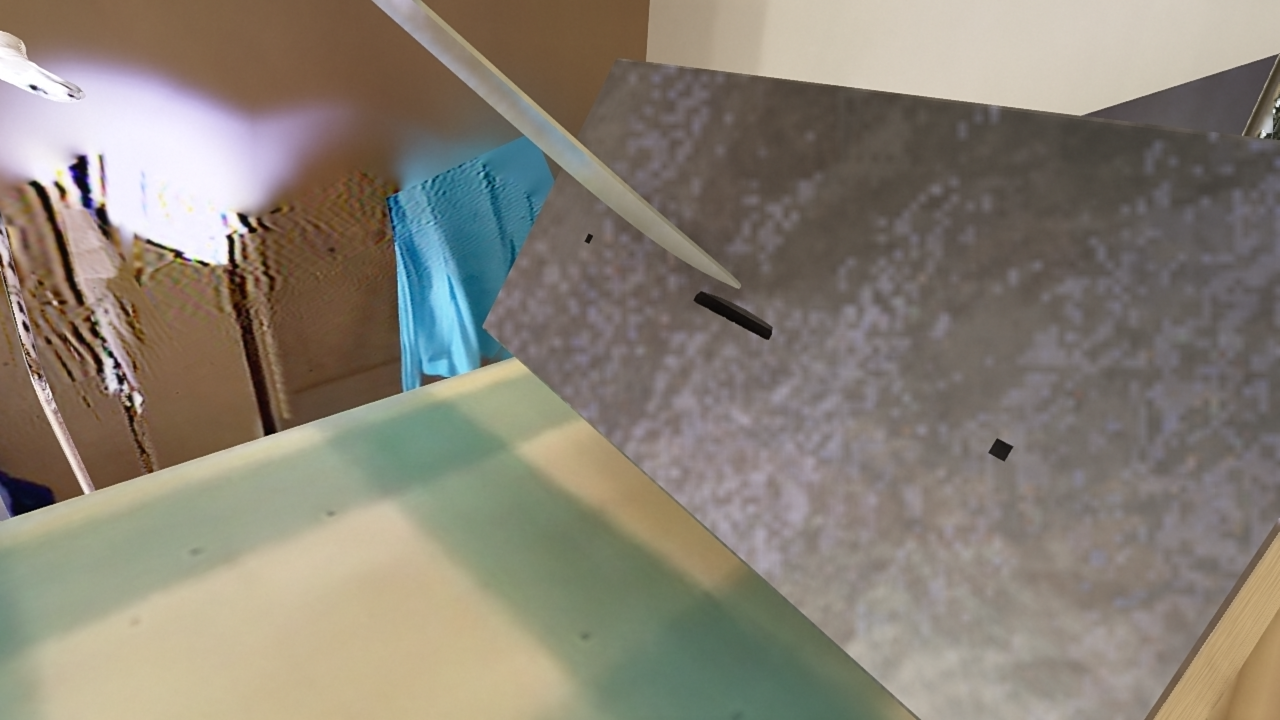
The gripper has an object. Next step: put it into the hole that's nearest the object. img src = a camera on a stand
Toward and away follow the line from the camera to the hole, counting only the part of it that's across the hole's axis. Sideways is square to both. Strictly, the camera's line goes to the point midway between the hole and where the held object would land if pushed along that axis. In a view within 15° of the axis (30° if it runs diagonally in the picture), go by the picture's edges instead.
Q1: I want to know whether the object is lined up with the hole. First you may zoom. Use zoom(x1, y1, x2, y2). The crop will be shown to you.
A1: zoom(350, 0, 820, 470)
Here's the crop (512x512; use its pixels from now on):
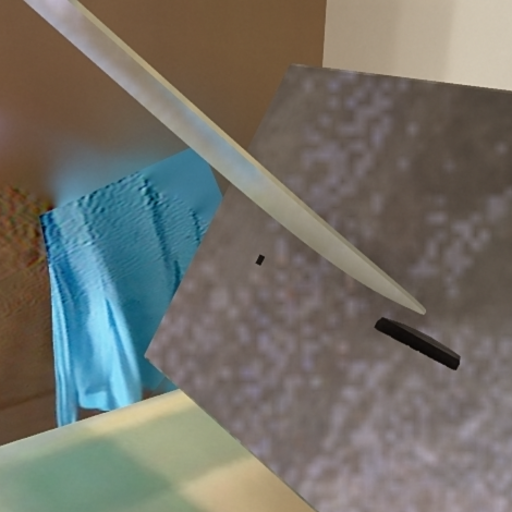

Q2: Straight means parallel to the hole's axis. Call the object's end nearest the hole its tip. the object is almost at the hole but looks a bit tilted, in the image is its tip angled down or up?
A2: its tip is angled down.

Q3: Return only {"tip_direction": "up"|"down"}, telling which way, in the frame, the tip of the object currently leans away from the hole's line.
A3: {"tip_direction": "down"}

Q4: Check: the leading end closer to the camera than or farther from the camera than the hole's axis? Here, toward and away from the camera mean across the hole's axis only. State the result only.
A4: Farther

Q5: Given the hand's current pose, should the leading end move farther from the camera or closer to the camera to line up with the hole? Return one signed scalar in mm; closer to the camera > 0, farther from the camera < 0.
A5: 2

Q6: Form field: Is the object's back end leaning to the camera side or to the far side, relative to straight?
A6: The back end leans 3° to the camera side.

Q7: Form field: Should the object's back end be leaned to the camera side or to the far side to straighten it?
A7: The back end should be leaned 3° to the far side.

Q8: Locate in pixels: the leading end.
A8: (407, 305)

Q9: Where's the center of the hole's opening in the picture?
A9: (416, 340)

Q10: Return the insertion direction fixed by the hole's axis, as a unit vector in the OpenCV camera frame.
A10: [0.68, 0.28, 0.68]

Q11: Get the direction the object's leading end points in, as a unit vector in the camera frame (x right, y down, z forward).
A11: [0.61, 0.31, 0.73]

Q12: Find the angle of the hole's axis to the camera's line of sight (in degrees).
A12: 42

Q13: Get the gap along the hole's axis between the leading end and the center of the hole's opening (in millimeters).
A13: 3

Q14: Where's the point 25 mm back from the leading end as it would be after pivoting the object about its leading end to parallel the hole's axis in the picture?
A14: (269, 223)

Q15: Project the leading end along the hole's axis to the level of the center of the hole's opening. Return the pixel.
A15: (421, 314)
